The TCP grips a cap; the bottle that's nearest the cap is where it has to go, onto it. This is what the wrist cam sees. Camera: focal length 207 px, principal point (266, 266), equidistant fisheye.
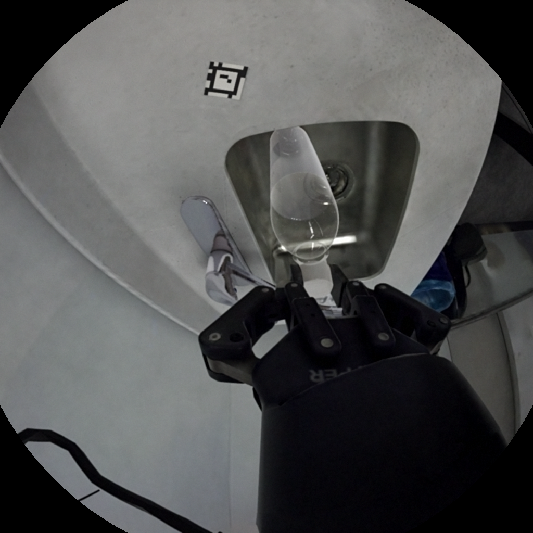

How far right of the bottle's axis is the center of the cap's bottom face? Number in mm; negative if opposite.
-0.2
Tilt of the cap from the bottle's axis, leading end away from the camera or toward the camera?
Away
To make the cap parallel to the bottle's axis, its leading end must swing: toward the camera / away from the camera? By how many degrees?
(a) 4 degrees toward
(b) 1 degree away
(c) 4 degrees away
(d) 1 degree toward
a
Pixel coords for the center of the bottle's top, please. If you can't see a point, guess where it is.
(310, 255)
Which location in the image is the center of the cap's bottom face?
(313, 271)
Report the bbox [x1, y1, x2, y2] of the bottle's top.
[292, 243, 329, 265]
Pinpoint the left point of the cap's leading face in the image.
(295, 274)
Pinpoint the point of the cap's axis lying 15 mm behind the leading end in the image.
(315, 287)
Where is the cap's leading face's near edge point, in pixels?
(311, 261)
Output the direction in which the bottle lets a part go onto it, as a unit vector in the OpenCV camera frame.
[0.01, -0.83, 0.56]
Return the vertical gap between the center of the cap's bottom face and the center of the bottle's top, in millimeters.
17.7 mm
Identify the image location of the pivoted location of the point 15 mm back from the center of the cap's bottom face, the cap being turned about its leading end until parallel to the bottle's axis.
(315, 287)
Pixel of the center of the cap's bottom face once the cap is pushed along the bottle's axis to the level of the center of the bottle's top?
(310, 255)
